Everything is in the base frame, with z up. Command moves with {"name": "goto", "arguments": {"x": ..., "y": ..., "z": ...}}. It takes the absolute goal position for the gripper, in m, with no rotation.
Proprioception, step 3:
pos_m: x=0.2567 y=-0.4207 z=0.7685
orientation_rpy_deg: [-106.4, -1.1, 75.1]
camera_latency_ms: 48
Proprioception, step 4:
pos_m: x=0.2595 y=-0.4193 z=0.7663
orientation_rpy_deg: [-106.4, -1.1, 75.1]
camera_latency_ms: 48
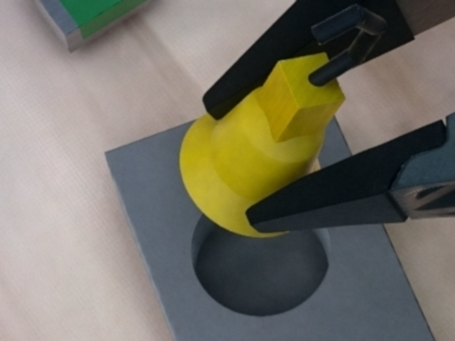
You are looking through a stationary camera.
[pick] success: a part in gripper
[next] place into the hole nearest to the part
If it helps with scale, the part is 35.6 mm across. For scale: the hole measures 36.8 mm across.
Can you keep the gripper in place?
{"name": "goto", "arguments": {"x": 0.2595, "y": -0.4193, "z": 0.7663}}
